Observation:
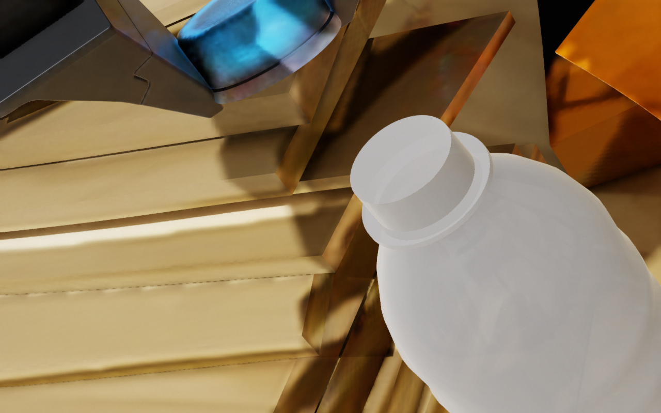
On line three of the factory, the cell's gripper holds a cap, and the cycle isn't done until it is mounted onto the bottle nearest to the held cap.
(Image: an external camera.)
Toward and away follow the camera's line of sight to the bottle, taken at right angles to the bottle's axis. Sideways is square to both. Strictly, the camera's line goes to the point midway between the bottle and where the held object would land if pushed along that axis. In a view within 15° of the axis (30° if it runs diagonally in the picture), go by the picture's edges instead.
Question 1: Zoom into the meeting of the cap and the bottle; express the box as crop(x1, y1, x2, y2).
crop(130, 0, 500, 370)
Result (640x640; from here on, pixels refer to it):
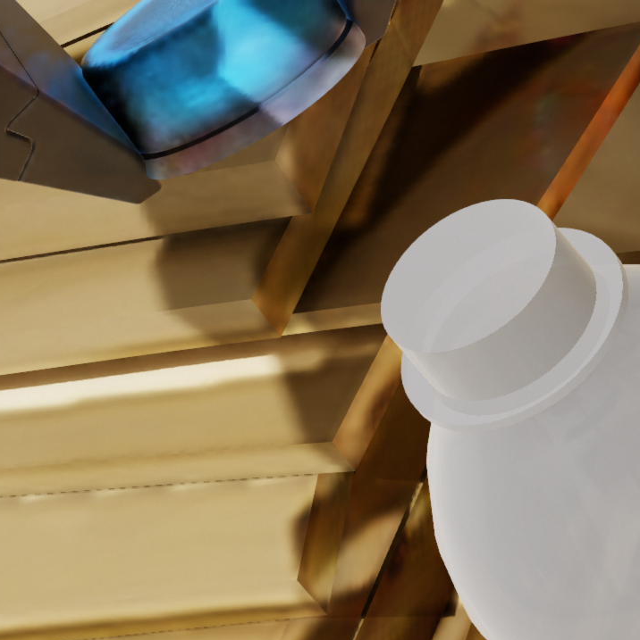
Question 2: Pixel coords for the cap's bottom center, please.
(254, 104)
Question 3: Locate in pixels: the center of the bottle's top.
(466, 274)
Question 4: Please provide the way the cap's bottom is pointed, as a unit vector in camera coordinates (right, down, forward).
[0.51, 0.79, 0.34]
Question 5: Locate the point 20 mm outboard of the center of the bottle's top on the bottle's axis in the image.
(393, 176)
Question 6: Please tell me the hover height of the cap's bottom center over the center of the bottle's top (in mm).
39
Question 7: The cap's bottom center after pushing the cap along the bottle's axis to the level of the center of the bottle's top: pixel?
(406, 299)
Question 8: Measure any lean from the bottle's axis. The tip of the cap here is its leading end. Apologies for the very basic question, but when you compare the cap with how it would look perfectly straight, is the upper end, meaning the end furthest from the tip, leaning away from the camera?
Yes
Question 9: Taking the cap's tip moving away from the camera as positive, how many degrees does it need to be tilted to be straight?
19°
